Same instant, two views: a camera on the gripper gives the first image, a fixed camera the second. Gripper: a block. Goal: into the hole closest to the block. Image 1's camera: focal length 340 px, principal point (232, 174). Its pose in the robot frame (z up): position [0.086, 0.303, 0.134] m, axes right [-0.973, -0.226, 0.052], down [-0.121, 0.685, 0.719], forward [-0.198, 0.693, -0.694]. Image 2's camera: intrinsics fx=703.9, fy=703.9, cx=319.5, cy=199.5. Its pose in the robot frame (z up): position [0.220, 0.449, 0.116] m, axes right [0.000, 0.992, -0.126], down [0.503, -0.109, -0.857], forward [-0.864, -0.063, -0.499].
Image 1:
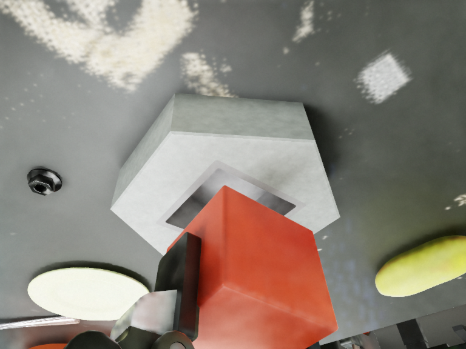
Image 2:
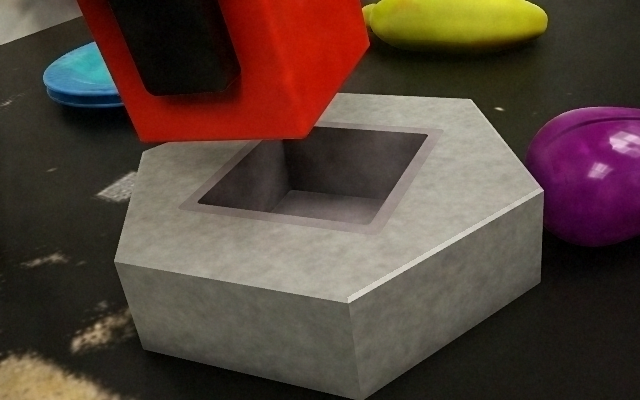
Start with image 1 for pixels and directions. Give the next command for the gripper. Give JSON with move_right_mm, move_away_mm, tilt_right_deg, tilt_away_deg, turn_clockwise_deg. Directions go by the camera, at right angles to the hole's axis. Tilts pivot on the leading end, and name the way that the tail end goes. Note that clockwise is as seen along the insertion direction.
{"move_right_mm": -3.2, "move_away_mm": 11.5, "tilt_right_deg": 2, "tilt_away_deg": 8, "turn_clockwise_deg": 1}
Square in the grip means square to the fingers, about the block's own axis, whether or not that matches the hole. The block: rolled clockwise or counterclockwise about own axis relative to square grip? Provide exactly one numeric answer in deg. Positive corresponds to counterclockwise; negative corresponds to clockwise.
1
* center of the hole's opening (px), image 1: (230, 214)
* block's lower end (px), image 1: (238, 239)
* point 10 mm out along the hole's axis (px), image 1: (231, 230)
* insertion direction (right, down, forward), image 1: [-0.05, -0.72, 0.69]
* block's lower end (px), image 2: (260, 93)
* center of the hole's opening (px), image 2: (317, 167)
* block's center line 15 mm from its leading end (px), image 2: (242, 39)
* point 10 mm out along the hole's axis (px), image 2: (312, 133)
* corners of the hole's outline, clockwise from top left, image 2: (195, 203), (279, 123), (429, 134), (369, 225)
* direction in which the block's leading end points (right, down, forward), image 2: [0.25, 0.80, 0.54]
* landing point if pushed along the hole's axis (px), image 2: (274, 171)
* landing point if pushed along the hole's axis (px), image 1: (235, 199)
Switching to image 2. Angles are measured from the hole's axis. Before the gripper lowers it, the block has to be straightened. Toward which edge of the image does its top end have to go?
Right
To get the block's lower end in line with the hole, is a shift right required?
yes
